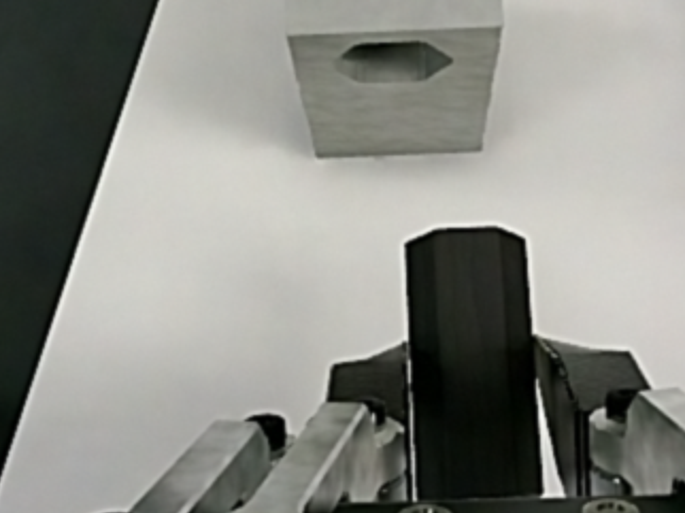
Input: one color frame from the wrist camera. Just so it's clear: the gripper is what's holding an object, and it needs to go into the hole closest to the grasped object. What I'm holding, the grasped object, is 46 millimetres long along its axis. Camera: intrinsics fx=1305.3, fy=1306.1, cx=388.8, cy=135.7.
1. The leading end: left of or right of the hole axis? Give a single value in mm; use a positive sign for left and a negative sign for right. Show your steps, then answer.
Leading end at (464, 238), hole at (391, 63)
Gap along the axis ≈ 34.9 mm
Pushed straight in, it lands at (454, 59)
Its miss has a component of 63.4 px right
Scale that way ≈ 5.24 px/mm
Offset = 63.4 / 5.24 = 12.1 mm
So: -12.1
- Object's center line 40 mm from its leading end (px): (477, 464)
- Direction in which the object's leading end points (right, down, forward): [-0.04, -0.96, 0.29]
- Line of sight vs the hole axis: 69°
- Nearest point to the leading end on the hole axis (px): (398, 241)
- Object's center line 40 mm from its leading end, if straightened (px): (477, 463)
